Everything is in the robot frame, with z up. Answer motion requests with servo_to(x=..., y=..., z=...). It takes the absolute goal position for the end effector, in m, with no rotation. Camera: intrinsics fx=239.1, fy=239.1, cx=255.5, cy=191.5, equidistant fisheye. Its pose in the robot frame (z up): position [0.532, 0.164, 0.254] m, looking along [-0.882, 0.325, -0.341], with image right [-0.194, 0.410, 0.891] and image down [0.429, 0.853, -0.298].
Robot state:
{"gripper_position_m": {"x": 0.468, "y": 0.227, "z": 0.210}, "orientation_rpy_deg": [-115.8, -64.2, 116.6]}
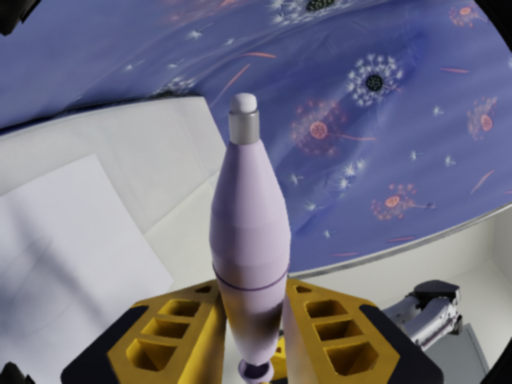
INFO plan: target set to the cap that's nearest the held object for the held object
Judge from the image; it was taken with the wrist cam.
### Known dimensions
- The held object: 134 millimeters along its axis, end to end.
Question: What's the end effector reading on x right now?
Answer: 0.468

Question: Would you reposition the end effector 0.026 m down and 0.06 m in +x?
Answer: servo_to(x=0.528, y=0.227, z=0.184)

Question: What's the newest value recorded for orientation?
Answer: [-115.8, -64.2, 116.6]
